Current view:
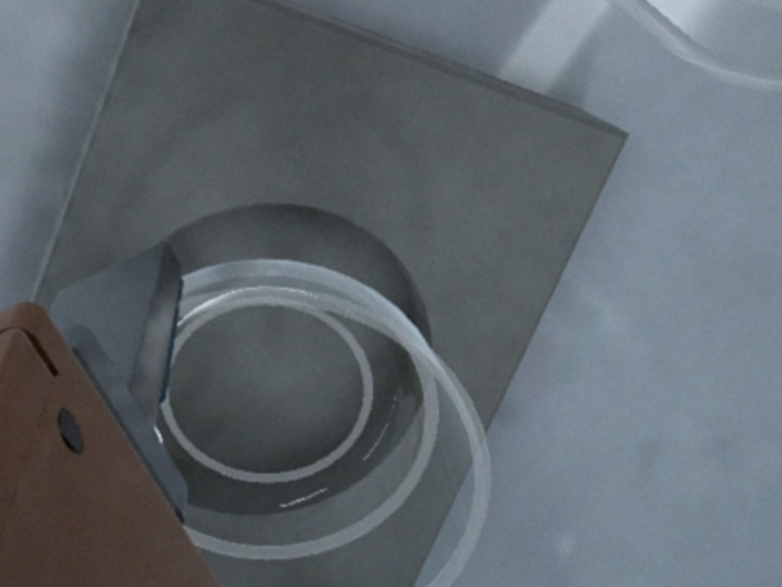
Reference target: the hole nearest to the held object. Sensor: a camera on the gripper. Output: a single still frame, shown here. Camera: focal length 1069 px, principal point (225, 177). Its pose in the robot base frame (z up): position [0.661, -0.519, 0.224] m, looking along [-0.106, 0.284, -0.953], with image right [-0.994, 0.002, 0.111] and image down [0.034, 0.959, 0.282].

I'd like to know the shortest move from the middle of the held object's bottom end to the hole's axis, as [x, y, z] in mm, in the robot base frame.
[-1.3, -0.5, 0.0]
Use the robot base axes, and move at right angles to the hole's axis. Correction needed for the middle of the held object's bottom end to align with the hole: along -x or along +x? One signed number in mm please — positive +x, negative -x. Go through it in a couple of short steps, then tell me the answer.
Move right ≈ 1.4 mm, along [-0.96, -0.28, 0.00]
Move farther from the camera ≈ -0.1 mm, along [-0.28, 0.96, 0.00]
x: 1.4 × -0.96 + -0.1 × -0.28 = -1.3 mm
=> -1.3
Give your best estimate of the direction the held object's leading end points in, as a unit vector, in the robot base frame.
[-0.15, -0.07, -0.99]
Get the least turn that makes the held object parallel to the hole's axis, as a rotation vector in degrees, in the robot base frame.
[4, -9, 0]
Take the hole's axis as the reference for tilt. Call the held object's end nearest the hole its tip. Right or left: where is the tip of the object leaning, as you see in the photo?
right
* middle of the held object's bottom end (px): (265, 388)
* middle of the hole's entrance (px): (265, 366)
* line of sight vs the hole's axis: 28°
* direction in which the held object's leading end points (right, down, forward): [0.04, -0.35, 0.94]
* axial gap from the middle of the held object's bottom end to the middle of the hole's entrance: 9.5 mm
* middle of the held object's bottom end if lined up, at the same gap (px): (271, 385)
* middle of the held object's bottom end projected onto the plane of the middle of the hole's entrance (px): (259, 368)
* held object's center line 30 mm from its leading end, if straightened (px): (289, 462)
